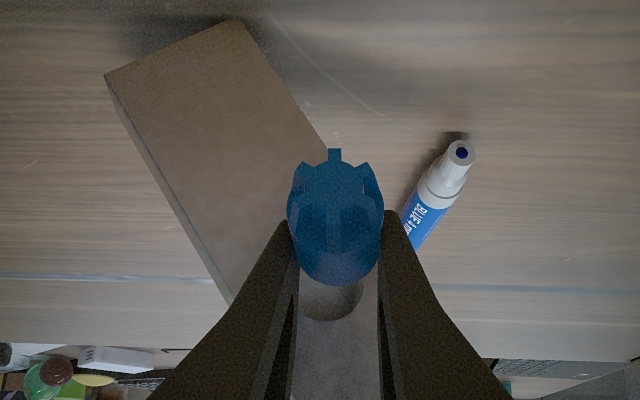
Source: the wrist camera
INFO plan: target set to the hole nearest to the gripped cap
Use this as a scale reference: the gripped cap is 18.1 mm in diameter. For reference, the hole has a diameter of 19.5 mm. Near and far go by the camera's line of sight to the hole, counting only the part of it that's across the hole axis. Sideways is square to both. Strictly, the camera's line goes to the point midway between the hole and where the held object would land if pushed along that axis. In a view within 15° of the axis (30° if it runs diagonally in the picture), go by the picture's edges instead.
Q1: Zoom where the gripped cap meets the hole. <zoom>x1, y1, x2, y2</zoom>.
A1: <zoom>180, 150, 390, 360</zoom>
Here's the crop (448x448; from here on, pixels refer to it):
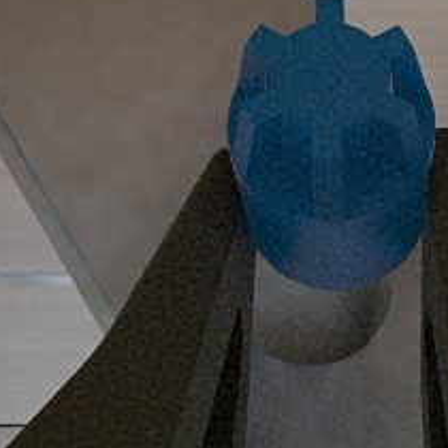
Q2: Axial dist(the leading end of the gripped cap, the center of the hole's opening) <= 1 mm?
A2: no
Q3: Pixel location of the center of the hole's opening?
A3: (309, 281)
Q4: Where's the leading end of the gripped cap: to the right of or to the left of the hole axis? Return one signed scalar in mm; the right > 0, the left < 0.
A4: 0
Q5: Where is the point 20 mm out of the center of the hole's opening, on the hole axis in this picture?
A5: (329, 230)
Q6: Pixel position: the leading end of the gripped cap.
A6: (335, 205)
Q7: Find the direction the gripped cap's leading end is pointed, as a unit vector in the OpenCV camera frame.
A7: [0.05, 0.43, 0.90]
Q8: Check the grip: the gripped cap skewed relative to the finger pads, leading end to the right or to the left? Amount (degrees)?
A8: 0°
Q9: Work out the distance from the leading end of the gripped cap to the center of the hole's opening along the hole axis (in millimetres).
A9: 28 mm
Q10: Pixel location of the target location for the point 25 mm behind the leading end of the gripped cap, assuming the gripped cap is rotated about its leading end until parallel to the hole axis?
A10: (372, 112)
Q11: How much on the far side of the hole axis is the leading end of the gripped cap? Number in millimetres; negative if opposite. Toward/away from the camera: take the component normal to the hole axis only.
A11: 0
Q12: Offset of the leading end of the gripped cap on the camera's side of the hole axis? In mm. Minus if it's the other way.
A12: 0
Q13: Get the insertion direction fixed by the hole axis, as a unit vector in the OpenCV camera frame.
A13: [-0.10, 0.37, 0.92]
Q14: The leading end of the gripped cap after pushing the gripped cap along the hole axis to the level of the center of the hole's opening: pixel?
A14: (306, 279)
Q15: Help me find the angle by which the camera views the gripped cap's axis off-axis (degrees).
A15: 22°
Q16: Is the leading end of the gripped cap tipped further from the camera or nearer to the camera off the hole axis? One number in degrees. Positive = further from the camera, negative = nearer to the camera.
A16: -1
